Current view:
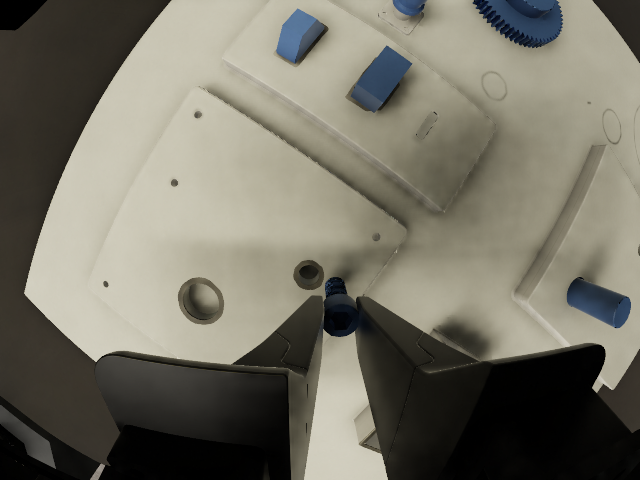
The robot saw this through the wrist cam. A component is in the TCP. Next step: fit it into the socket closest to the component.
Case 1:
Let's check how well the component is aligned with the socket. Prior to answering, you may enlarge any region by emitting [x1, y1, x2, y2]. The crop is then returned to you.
[290, 210, 420, 340]
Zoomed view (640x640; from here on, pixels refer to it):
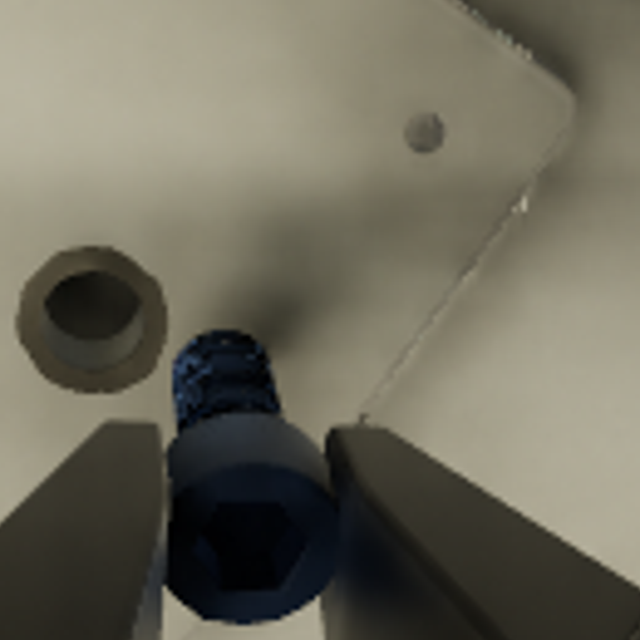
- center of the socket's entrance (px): (92, 322)
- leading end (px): (220, 371)
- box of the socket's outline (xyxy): [40, 271, 145, 372]
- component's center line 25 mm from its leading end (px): (246, 523)
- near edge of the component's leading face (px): (214, 325)
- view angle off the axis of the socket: 15.0°
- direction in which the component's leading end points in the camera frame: [-0.03, -0.28, 0.96]

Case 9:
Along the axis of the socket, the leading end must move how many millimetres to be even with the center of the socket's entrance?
Can't tell exactly from nearly end-on: probably 1 to 15 mm. A look from the side would help.
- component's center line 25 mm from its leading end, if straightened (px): (252, 478)
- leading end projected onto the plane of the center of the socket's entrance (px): (217, 358)

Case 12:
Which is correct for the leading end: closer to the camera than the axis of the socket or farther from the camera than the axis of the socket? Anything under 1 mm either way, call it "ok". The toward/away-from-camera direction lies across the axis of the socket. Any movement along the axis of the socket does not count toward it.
farther

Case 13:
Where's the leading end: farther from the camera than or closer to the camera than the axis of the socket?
farther

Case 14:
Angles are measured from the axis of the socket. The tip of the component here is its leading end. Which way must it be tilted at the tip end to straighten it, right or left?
left

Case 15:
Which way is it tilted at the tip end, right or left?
right

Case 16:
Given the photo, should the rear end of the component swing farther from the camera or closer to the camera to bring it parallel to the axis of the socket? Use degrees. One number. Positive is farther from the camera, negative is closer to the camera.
-7.5
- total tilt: 7.7°
